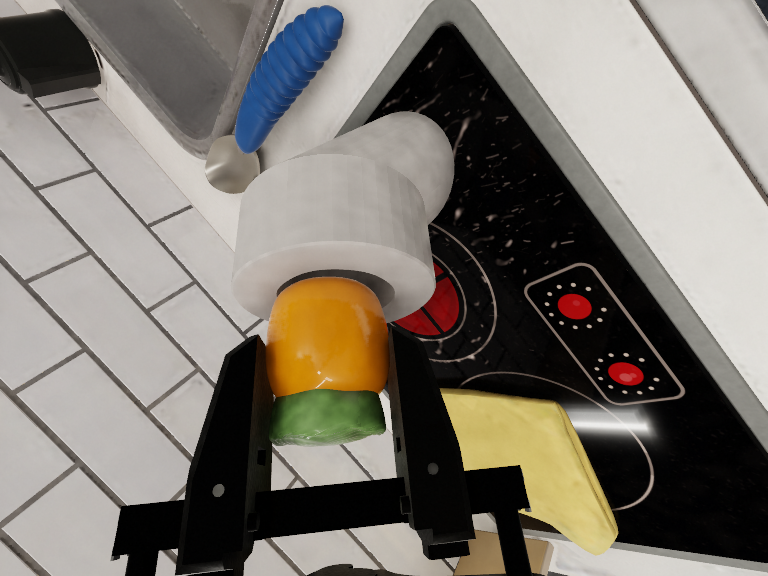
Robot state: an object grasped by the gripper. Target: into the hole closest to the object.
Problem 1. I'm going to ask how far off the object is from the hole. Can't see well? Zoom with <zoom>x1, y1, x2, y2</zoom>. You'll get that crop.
<zoom>200, 180, 550, 530</zoom>
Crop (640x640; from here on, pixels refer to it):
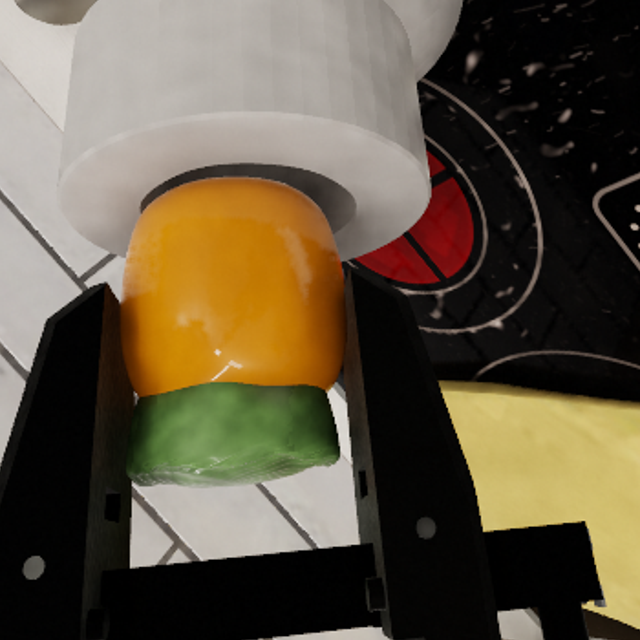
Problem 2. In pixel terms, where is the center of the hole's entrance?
(250, 214)
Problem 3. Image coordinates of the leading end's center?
(235, 206)
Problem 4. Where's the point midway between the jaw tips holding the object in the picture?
(234, 300)
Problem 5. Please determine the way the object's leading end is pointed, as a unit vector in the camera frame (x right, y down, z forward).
[-0.06, -0.91, 0.41]
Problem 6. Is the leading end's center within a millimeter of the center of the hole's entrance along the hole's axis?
Yes
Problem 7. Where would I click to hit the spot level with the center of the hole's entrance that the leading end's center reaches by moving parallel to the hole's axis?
(235, 204)
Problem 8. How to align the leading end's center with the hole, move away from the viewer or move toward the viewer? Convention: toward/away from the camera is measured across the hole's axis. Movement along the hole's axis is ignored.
Away
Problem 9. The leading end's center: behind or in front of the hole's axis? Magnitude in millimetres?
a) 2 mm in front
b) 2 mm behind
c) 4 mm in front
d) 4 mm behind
c
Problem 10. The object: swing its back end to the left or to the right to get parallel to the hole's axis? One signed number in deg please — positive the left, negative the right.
-0.2
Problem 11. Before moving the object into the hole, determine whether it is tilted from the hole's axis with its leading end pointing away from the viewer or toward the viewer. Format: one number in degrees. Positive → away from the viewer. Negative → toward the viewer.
-1.6
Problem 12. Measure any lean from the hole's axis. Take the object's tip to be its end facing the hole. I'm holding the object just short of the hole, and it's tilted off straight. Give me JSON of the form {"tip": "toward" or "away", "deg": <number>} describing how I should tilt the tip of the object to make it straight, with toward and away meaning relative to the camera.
{"tip": "away", "deg": 1.6}
